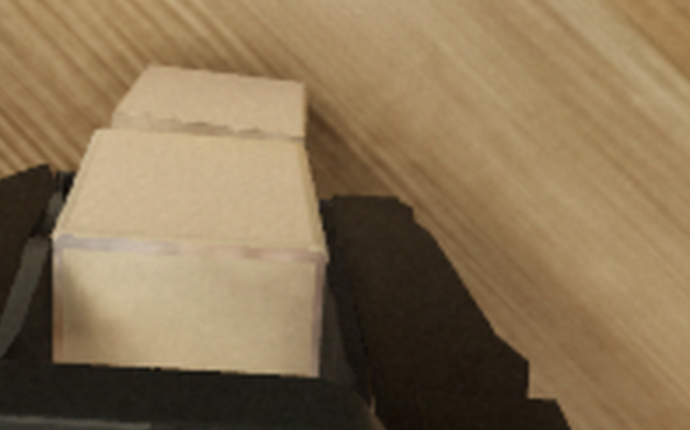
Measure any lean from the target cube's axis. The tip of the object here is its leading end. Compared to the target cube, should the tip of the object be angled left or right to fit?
Right.
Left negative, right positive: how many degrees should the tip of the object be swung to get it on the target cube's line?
6°
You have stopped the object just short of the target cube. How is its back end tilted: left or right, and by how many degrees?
Right, 6°
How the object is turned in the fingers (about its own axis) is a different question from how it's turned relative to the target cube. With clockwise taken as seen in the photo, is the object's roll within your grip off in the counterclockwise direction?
No
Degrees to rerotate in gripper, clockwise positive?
-2°
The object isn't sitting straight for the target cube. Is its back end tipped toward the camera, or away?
Away
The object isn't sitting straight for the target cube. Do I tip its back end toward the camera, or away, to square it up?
Toward
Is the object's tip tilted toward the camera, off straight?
Yes.
